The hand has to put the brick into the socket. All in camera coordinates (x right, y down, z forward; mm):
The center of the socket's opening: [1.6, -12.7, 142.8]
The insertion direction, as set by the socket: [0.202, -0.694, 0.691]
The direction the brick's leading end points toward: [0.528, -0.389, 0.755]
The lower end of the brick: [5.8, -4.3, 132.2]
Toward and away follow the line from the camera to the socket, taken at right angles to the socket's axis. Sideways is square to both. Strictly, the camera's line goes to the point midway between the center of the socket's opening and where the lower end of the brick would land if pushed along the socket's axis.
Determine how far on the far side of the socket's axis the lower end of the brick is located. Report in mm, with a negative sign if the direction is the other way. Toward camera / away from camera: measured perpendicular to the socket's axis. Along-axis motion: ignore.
-3

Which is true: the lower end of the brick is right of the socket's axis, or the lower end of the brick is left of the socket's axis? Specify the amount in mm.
6 mm right

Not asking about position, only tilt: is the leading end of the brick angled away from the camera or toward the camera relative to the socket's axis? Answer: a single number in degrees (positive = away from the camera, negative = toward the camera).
12

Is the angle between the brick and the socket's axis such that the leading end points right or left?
right
